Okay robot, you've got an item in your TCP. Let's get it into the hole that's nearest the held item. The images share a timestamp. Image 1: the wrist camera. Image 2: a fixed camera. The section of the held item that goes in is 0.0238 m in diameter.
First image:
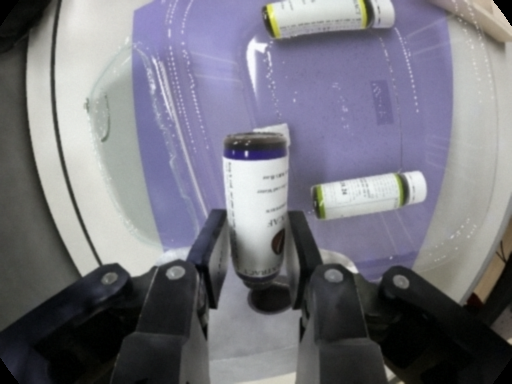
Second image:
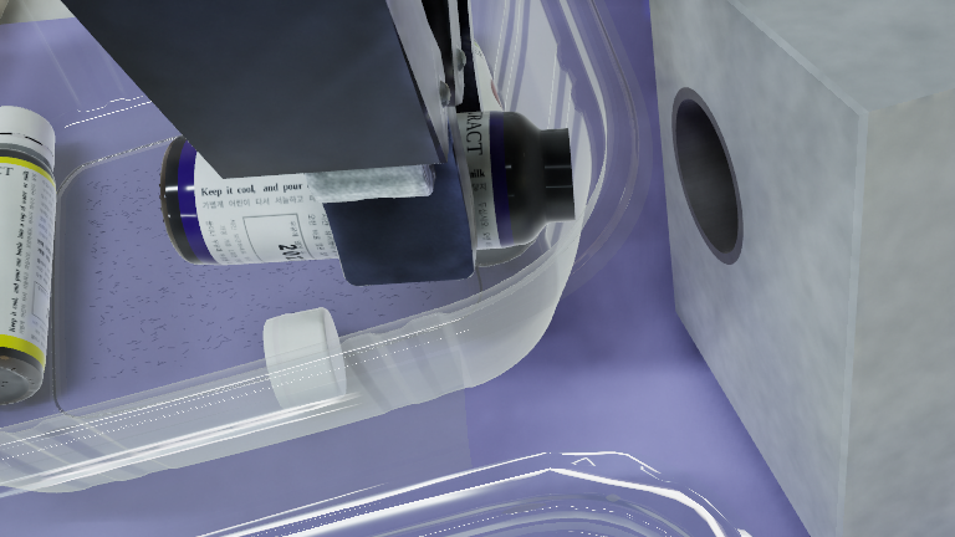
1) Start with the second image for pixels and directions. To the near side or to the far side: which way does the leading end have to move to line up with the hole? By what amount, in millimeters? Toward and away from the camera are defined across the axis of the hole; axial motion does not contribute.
9.9 mm to the far side

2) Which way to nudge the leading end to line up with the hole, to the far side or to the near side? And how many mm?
9.9 mm to the far side

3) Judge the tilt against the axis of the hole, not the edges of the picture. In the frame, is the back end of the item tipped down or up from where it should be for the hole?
up

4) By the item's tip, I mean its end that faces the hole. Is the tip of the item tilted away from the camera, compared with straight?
No

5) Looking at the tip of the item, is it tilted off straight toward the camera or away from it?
Toward

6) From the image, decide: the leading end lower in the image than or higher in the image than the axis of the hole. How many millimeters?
6.7 mm higher

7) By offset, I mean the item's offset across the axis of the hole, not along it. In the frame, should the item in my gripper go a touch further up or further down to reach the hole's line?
down
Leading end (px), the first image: (258, 278)
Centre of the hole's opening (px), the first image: (273, 293)
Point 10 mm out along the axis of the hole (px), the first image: (270, 282)
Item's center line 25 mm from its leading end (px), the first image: (257, 239)
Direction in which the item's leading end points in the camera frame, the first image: [0.02, 0.92, 0.39]
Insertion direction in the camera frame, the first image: [0.26, 0.91, 0.32]
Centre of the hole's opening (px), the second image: (705, 176)
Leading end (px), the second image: (572, 174)
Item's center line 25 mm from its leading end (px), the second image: (429, 184)
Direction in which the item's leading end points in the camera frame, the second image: [0.99, -0.06, -0.08]
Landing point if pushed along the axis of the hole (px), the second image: (712, 136)
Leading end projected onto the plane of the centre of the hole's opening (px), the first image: (269, 308)

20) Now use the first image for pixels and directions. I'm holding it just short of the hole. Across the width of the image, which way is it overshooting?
To the left.

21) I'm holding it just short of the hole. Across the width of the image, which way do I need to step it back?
To the right.
